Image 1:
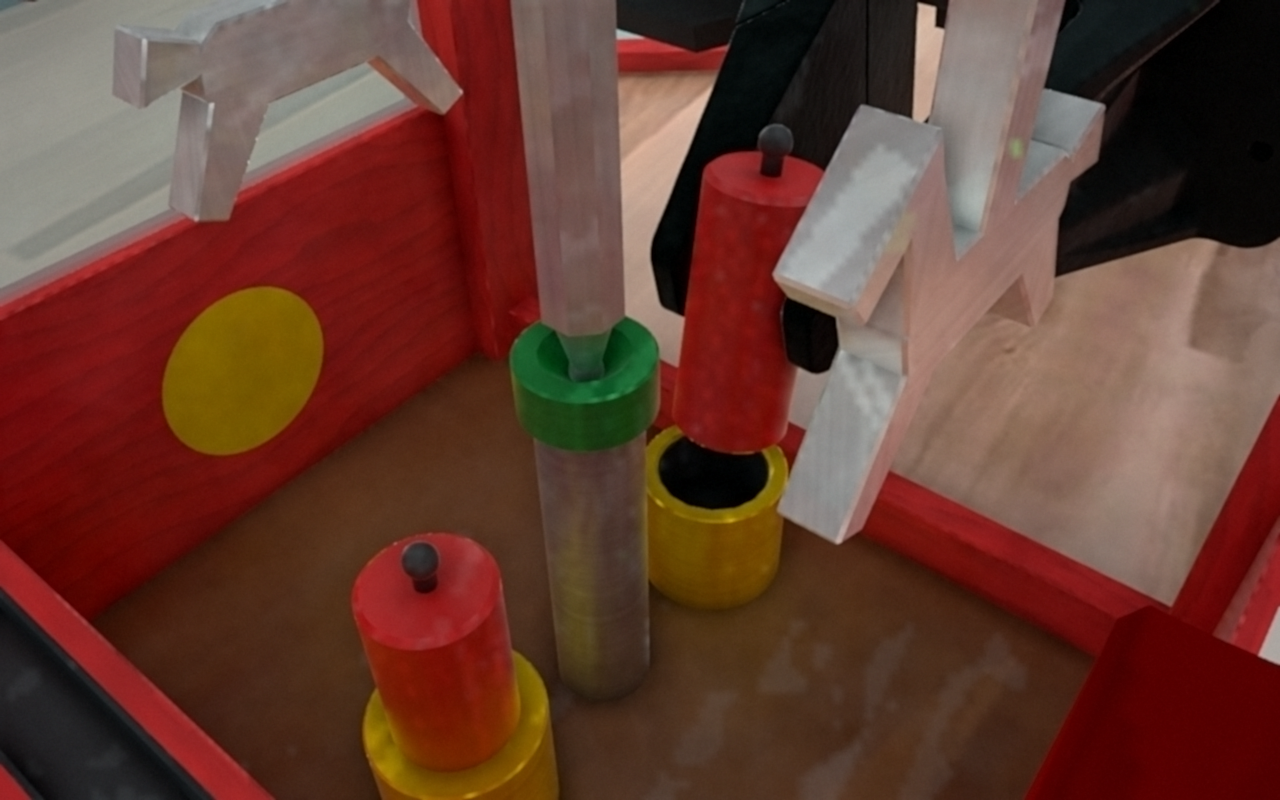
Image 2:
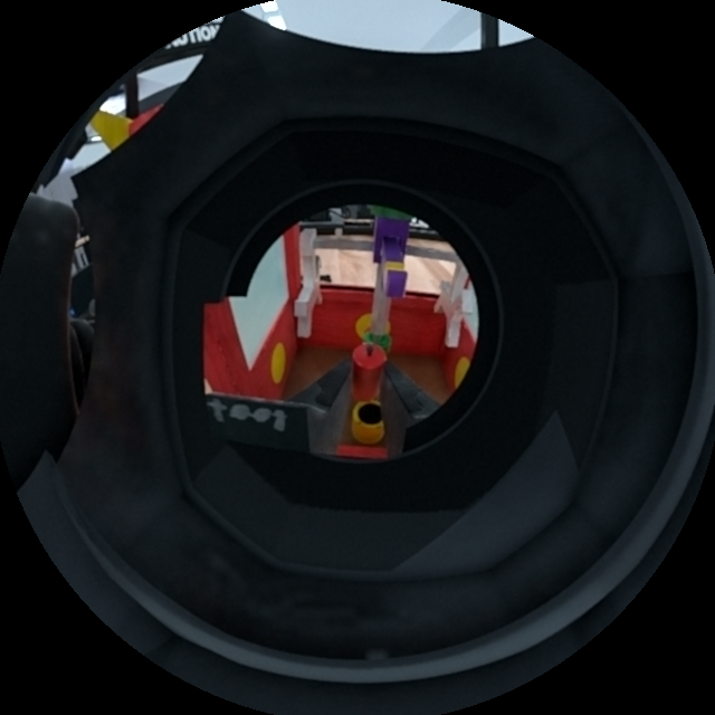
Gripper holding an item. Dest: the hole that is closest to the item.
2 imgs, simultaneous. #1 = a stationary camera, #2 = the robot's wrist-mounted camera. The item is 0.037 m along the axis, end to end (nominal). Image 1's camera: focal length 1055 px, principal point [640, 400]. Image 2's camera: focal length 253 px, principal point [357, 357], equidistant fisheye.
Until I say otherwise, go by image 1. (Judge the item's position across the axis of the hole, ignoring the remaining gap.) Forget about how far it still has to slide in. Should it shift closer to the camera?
No
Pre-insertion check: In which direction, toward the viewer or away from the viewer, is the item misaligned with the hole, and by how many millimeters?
Toward the viewer, 6.3 mm
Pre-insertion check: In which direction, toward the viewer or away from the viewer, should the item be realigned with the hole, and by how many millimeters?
Away from the viewer, 6.3 mm
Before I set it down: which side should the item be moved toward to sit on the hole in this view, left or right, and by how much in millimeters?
Left, 1.6 millimeters
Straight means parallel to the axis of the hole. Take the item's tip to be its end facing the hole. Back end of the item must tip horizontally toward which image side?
Left
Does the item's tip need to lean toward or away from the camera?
It needs to lean away from the camera.
